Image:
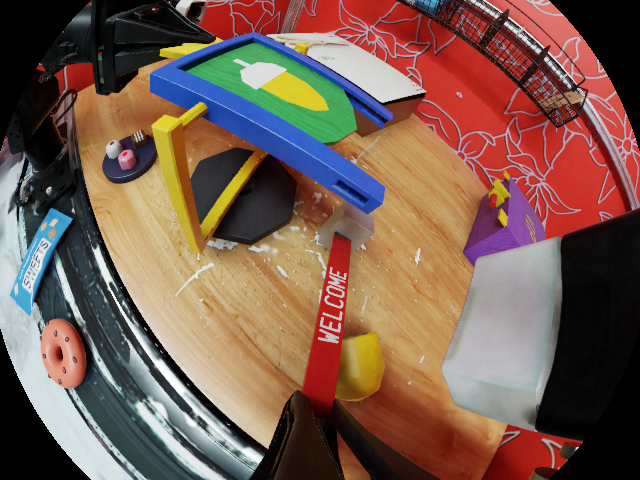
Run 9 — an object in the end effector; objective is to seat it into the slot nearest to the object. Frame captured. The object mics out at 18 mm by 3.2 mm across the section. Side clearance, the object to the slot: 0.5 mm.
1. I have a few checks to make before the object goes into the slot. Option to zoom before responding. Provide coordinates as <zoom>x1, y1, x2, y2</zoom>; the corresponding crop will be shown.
<zoom>290, 200, 390, 300</zoom>
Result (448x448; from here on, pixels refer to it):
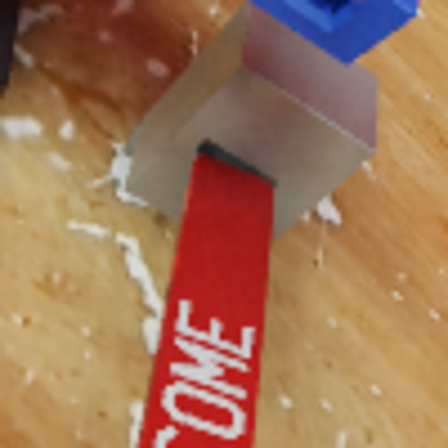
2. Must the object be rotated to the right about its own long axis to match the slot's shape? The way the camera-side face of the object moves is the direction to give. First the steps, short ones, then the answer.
Across its leading end, its midline runs from (197, 153) to (270, 184)
Matched to the slot, that would run from (201, 147) to (266, 189)
So it's rolled about 11° to the left
So: Yes
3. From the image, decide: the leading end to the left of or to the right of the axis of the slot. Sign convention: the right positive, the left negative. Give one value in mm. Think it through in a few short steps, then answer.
Leading end at (234, 168), slot at (237, 166)
Gap along the axis ≈ 0.7 mm
Pushed straight in, it lands at (234, 166)
Its miss has a component of 3.0 px to the left
Scale that way ≈ 4.79 px/mm
Offset = 3.0 / 4.79 = 0.6 mm
So: -0.6
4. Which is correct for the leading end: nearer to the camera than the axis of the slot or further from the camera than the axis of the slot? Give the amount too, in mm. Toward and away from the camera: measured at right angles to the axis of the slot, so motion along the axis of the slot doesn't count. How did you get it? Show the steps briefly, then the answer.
Leading end at (234, 168), slot at (237, 166)
Gap along the axis ≈ 0.7 mm
Pushed straight in, it lands at (234, 166)
Its miss has a component of 0.4 px further from the camera
Scale that way ≈ 3.55 px/mm
Offset = 0.4 / 3.55 = 0.1 mm
So: Further, 0.1 mm
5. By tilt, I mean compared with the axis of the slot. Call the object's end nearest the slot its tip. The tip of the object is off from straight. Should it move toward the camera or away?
toward
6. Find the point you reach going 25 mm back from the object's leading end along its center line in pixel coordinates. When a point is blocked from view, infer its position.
(224, 245)
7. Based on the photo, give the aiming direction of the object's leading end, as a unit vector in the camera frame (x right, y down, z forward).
[0.15, -0.58, 0.80]
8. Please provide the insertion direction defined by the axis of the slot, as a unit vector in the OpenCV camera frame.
[0.19, -0.67, 0.72]
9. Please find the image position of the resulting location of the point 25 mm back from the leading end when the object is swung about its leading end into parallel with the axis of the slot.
(218, 255)
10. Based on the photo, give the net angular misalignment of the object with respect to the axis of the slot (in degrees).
7°
